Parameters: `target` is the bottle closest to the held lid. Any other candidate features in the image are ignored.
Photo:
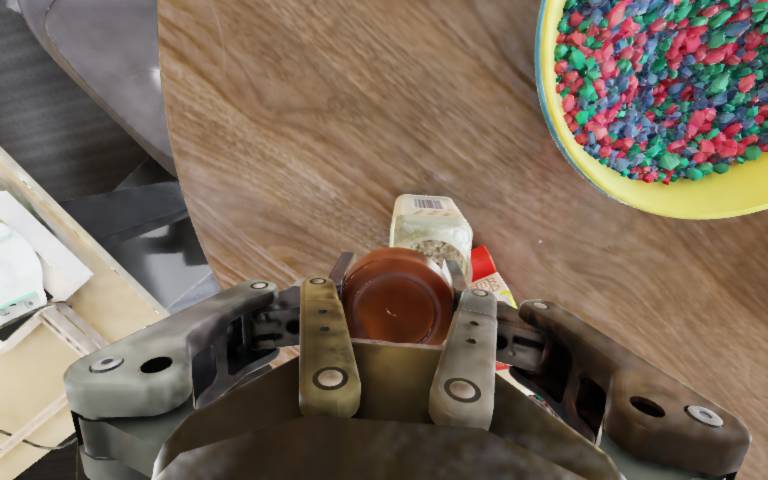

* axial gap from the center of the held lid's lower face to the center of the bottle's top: 24.3 mm
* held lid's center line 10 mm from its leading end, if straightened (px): (395, 310)
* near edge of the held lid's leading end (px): (392, 246)
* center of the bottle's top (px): (431, 274)
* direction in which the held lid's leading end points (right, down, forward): [0.05, -0.29, 0.95]
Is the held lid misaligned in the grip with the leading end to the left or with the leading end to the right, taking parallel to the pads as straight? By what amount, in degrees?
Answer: 0 degrees
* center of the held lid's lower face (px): (396, 299)
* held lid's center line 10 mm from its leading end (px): (395, 310)
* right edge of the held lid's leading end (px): (451, 296)
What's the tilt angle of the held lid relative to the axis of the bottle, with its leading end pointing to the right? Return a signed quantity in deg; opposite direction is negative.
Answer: -1
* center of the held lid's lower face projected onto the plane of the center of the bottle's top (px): (397, 276)
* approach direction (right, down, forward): [0.07, -0.28, 0.96]
